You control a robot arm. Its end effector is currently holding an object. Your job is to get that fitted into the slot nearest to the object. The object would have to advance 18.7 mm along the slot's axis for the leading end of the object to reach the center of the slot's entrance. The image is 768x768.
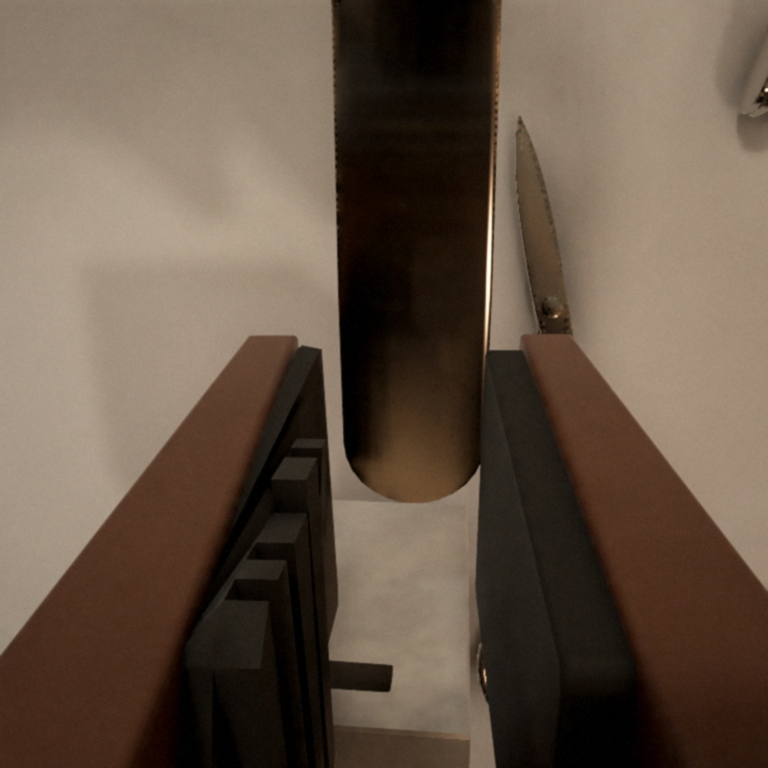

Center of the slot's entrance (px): (321, 673)
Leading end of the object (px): (413, 496)
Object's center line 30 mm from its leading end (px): (415, 164)
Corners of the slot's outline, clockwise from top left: (256, 655), (393, 664), (390, 692), (247, 683)
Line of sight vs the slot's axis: 44.4 degrees
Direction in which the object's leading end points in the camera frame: [0.01, 0.90, 0.43]
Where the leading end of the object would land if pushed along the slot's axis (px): (413, 650)
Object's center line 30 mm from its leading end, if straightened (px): (414, 163)
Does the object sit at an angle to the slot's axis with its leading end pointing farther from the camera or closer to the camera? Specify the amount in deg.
Farther, 0.6 degrees
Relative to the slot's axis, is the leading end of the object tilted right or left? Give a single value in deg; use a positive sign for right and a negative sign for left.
-0.1
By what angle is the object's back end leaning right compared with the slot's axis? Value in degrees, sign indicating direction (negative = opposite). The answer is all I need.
+0.1
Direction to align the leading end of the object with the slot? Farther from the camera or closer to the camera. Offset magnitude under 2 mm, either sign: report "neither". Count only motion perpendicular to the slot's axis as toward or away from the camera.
Closer
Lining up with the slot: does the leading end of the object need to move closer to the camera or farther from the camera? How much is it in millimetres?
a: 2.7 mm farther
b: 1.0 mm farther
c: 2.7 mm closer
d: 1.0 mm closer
c
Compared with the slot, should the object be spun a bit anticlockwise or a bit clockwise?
clockwise
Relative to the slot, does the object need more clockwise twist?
Yes.
